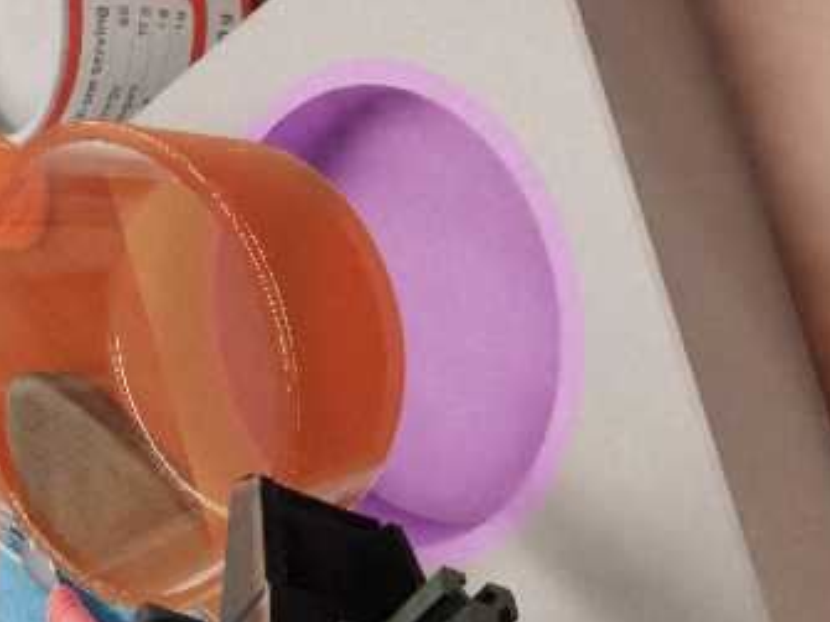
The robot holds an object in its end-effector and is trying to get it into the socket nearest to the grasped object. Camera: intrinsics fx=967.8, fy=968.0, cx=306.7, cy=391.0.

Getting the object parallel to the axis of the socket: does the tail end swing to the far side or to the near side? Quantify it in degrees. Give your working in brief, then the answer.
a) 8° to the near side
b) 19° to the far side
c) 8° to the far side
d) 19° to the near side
If it were straight, the object would be seen about 51° from end-on
It's seen about 43° from end-on
Its tail end leans 51 - 43 = 8° to the near side, so its leading end points to the far side
=> c
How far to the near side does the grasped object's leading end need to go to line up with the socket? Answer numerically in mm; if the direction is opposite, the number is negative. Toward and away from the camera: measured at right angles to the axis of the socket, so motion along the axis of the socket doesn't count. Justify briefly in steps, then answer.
Leading end at (242, 345), socket at (359, 325)
Gap along the axis ≈ 5.8 mm
Pushed straight in, it lands at (264, 341)
Its miss has a component of 96.1 px to the far side
Scale that way ≈ 3.42 px/mm
Offset = 96.1 / 3.42 = 28.1 mm
=> 28.1
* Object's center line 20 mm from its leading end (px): (172, 360)
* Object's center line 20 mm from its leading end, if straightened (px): (163, 360)
